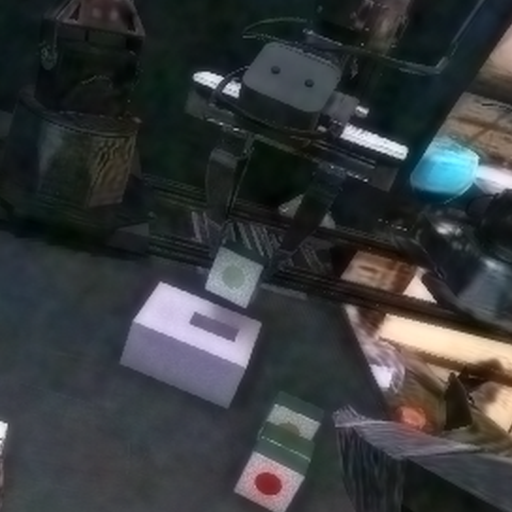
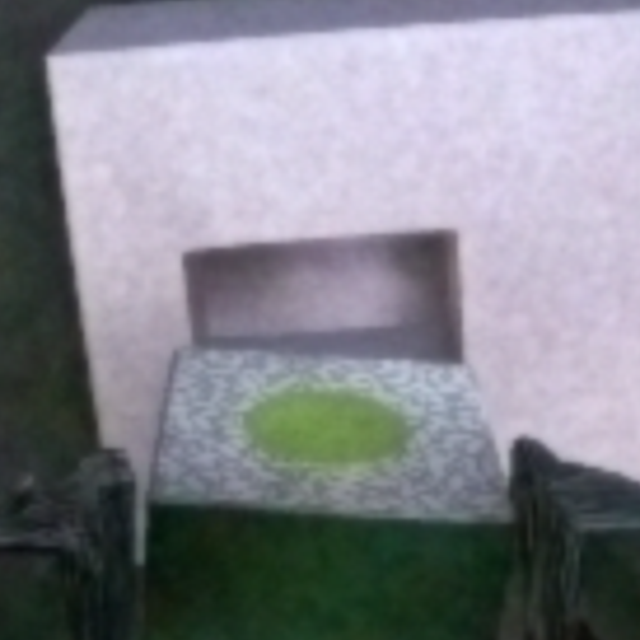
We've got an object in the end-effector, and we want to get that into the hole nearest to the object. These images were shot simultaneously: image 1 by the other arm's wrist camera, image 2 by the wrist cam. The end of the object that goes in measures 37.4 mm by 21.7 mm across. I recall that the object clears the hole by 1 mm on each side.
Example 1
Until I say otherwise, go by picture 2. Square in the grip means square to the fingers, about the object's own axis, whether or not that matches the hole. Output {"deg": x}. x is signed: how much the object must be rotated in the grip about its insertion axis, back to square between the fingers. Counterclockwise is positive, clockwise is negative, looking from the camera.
{"deg": 4}
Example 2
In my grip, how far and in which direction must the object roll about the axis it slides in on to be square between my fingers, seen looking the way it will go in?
4° counterclockwise
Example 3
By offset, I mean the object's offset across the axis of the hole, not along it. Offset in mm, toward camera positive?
-3.5 mm
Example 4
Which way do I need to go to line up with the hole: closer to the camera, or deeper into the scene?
Closer to the camera.
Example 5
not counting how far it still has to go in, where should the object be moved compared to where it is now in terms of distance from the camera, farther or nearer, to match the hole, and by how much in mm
nearer, 3.5 mm
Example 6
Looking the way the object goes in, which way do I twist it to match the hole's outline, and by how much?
Counterclockwise, 9°
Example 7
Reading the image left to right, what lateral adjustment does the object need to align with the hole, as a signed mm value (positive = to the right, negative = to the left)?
+1.6 mm
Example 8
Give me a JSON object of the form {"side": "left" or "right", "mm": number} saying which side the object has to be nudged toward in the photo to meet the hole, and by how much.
{"side": "right", "mm": 1.6}
